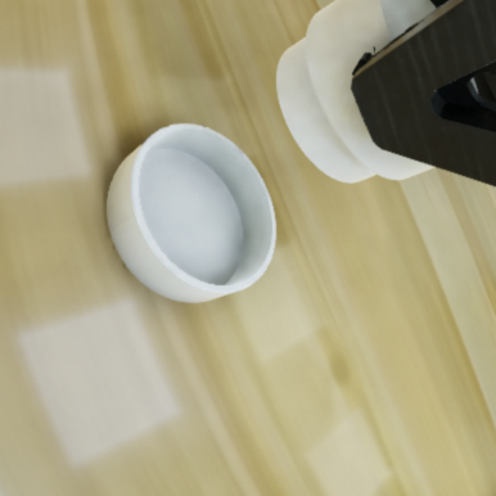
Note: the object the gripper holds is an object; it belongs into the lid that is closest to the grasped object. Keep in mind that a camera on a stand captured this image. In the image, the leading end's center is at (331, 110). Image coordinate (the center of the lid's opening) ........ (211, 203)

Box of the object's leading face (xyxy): [276, 44, 375, 183]
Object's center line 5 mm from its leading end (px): (351, 100)
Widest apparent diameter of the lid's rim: 167 px
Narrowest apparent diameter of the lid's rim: 121 px
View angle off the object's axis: 58°
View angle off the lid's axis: 43°
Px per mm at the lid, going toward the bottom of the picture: 5.4
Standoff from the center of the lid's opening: 21 mm
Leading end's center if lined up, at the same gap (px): (293, 156)
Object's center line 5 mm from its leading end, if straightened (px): (351, 98)
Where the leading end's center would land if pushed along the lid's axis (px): (256, 156)
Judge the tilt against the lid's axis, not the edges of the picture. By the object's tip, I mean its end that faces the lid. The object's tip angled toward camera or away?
away
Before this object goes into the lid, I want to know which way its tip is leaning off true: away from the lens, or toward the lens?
Away from the lens
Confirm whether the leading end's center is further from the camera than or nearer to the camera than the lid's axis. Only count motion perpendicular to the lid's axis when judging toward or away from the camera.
Further
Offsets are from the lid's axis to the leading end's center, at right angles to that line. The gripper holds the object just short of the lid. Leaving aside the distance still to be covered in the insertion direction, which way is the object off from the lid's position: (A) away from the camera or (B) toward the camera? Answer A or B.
A
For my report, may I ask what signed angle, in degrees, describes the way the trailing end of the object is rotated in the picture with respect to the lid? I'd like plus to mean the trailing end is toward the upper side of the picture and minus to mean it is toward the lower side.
-3°
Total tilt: 5°
